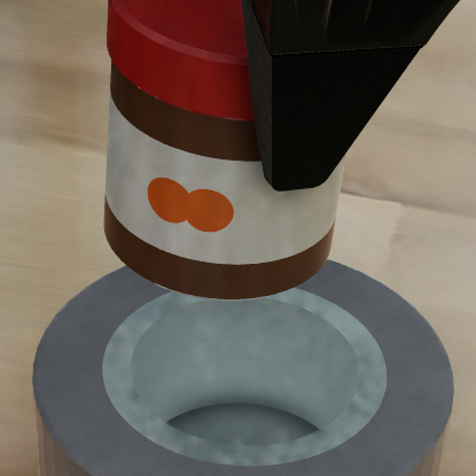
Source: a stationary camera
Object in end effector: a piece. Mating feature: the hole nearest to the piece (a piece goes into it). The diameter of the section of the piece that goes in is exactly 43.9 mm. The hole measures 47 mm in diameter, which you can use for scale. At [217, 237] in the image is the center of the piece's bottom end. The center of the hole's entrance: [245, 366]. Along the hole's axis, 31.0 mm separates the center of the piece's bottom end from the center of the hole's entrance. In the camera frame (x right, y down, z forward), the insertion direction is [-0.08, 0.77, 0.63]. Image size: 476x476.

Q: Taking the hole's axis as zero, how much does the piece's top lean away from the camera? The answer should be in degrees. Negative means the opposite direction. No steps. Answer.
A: 0
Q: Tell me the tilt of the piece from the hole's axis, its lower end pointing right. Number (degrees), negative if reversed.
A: -3
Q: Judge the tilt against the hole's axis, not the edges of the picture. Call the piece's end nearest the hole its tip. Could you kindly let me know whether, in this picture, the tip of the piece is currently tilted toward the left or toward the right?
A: The tip is tilted toward the left.
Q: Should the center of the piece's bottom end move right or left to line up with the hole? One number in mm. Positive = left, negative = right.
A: -6.6
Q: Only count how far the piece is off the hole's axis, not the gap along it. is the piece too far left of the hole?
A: yes
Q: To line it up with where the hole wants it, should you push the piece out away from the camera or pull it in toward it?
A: Pull in
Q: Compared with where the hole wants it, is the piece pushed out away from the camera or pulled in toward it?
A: Pushed out
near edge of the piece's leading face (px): [214, 305]
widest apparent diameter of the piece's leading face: 222 px
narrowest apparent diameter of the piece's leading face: 129 px
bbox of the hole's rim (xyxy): [130, 296, 359, 445]
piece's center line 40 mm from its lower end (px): [236, 55]
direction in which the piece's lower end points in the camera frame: [-0.14, 0.77, 0.63]
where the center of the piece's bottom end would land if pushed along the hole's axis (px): [213, 358]
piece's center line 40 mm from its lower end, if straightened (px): [223, 54]
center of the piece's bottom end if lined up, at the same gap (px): [251, 245]
